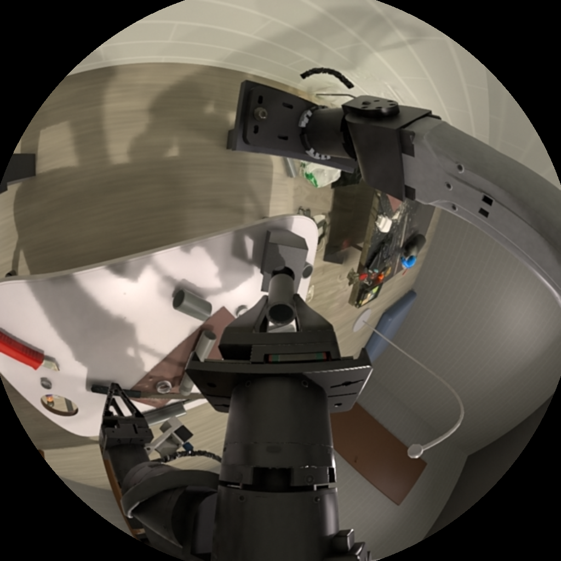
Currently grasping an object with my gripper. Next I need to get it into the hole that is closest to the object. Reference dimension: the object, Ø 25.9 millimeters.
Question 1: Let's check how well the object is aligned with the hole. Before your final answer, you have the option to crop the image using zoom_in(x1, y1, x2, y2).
zoom_in(230, 230, 330, 330)
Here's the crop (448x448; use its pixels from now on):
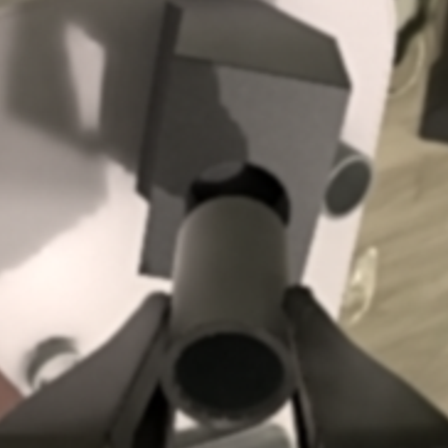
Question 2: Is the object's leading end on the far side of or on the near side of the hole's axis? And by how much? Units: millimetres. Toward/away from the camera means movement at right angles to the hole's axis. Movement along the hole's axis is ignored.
near side, 2.4 mm
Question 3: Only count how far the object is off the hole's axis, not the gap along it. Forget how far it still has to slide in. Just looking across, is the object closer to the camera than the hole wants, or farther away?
closer
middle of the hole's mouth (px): (237, 210)
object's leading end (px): (233, 245)
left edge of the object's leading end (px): (177, 244)
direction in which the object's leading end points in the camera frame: [0.02, -0.48, 0.88]
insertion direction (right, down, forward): [0.01, -0.48, 0.88]
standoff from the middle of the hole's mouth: 22.1 mm
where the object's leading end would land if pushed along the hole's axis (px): (233, 202)
